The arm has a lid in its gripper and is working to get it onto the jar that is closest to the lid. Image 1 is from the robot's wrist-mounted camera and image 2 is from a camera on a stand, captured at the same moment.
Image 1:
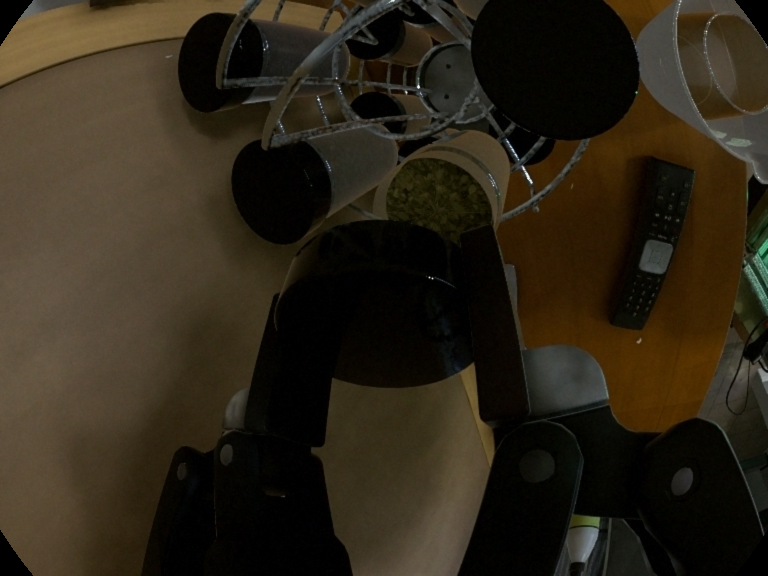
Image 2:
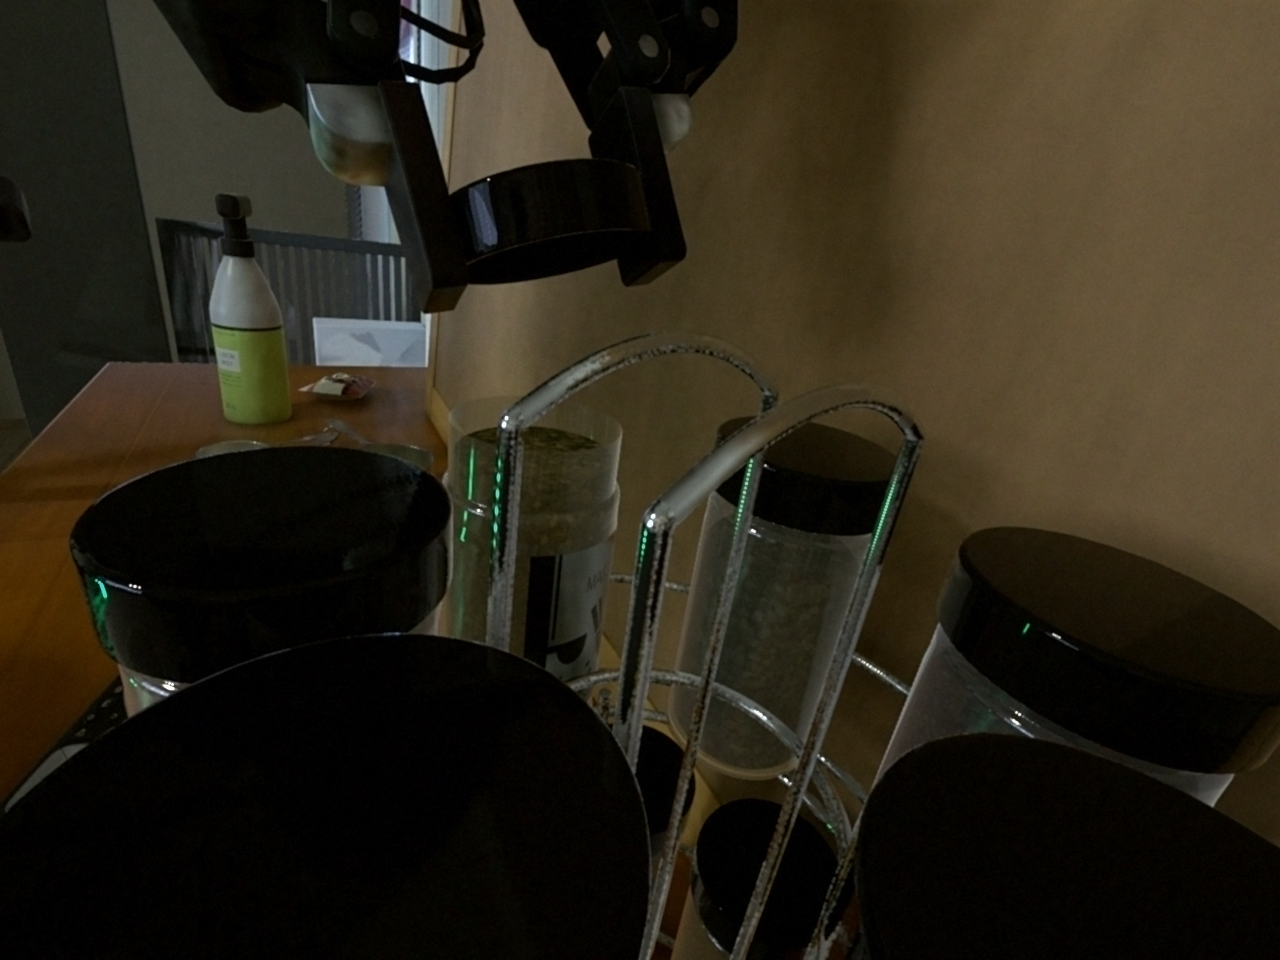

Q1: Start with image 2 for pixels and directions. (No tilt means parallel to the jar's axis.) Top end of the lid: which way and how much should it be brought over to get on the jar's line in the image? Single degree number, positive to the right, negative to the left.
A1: 18°

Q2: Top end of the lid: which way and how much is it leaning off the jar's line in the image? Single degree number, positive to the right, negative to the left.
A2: -18°

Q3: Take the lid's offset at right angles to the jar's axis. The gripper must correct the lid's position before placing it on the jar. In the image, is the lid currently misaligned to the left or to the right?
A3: To the right

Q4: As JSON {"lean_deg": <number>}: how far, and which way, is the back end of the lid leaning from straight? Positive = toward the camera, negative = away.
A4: {"lean_deg": -14}

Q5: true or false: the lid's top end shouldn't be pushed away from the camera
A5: true

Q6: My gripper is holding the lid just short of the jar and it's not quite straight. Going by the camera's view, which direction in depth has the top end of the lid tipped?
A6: Away from the camera

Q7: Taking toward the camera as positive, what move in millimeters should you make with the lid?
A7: 6.5 mm

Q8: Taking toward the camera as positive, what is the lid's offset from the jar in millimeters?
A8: -6.5 mm
